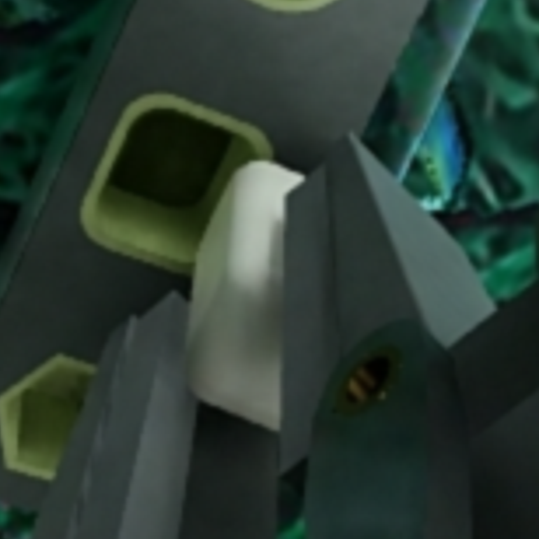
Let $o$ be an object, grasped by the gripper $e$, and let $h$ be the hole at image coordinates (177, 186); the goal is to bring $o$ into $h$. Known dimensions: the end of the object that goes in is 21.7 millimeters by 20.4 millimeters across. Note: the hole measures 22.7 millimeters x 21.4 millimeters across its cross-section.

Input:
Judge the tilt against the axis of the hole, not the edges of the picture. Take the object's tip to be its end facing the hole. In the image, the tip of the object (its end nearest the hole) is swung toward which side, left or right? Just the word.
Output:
right
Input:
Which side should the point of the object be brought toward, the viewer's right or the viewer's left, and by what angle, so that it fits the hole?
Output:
The viewer's left, 8.7°
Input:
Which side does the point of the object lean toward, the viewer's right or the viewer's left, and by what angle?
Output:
The viewer's right, 8.7°
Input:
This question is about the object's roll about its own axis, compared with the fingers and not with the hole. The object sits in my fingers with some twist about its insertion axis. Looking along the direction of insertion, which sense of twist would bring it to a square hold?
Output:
Clockwise
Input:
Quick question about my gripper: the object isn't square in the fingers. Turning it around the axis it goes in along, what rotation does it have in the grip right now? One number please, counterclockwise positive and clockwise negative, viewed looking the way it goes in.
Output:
22.5°
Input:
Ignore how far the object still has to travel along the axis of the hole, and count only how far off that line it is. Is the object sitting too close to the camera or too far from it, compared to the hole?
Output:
Too far
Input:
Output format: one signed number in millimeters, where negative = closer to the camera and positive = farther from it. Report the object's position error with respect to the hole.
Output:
11.6
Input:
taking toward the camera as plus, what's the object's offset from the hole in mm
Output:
-11.6 mm
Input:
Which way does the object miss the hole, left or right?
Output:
right
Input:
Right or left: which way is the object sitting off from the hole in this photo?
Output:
right
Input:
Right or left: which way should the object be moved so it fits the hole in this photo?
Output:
left
